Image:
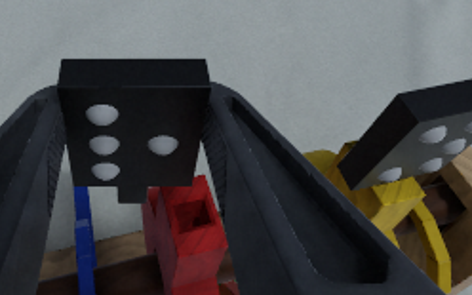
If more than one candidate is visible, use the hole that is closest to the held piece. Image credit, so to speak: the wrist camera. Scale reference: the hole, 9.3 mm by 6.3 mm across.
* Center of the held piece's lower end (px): (132, 197)
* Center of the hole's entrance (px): (192, 212)
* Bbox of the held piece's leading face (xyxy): [119, 189, 144, 205]
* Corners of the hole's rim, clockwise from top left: (171, 202), (205, 195), (214, 223), (178, 231)
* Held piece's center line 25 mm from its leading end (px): (132, 152)
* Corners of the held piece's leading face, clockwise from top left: (119, 189), (144, 189), (144, 205), (119, 205)
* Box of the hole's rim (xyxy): [171, 195, 214, 231]
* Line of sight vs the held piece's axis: 21°
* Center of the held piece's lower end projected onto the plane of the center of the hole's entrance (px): (131, 202)
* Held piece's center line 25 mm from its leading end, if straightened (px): (133, 153)

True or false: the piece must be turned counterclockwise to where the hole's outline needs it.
True

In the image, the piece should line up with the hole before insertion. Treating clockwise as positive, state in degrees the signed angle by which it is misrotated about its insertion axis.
+11°

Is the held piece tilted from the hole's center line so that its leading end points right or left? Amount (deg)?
1° right
